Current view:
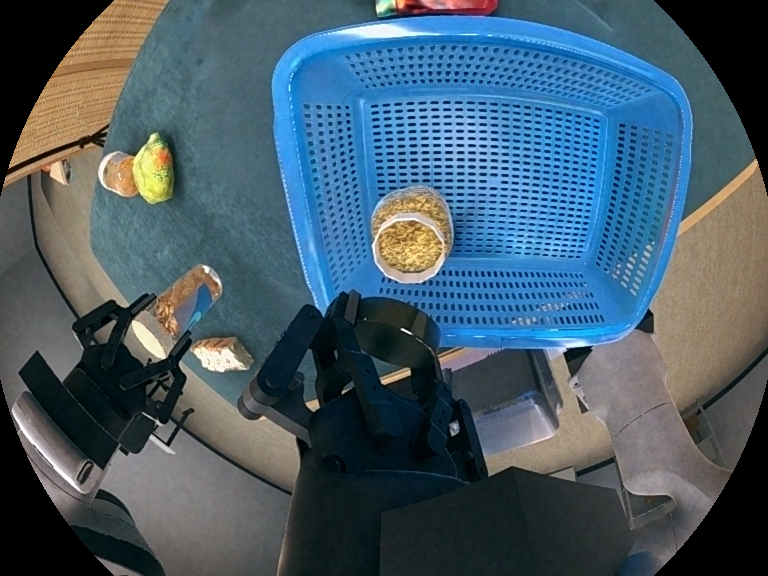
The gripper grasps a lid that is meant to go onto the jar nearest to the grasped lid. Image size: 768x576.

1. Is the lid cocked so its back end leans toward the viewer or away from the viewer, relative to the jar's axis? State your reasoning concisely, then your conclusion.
If it were straight, the lid would be seen about 41° from end-on
It's seen about 63° from end-on
Its back end leans 63 - 41 = 22° away from the viewer, so its leading end points toward the viewer
=> away
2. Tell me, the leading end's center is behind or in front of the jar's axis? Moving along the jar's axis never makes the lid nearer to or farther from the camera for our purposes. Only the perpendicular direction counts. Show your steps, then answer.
Leading end at (396, 324), jar at (408, 252)
Gap along the axis ≈ 50.9 mm
Pushed straight on, it lands at (404, 285)
Its miss has a component of 32.8 px away from the viewer
Scale that way ≈ 1.08 px/mm
Offset = 32.8 / 1.08 = 30.4 mm
=> behind
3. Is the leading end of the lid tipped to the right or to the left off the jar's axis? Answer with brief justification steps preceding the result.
Leading end at (396, 324)
10 mm back along its center line: (391, 337)
If it were straight, that would be at (394, 334)
The difference has a component of 2.4 px to the left
At about 1.51 px/mm, that's 2.4 / 1.51 = 1.6 mm
Its back end leans asin(1.6 / 10) = 9° that way, so its leading end points to the right
=> right
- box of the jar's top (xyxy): [372, 218, 444, 283]
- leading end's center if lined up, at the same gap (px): (401, 287)
